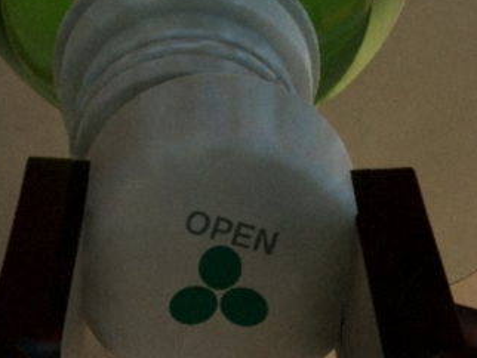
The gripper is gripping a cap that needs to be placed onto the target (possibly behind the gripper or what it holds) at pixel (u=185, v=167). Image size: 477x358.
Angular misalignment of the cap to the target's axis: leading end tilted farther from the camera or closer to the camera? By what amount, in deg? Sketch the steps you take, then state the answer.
If it were straight, the cap would be seen about 37° from end-on
It's seen about 27° from end-on
Its tail end leans 37 - 27 = 10° closer to the camera, so its leading end points farther from the camera
So: 10° farther
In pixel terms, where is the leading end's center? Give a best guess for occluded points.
(217, 196)
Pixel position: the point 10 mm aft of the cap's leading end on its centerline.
(218, 239)
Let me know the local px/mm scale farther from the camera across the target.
7.3
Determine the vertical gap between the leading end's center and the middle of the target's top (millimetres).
5.4
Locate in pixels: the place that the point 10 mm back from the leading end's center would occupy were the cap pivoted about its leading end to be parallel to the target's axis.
(218, 254)
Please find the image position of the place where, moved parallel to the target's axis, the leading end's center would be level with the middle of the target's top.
(216, 167)
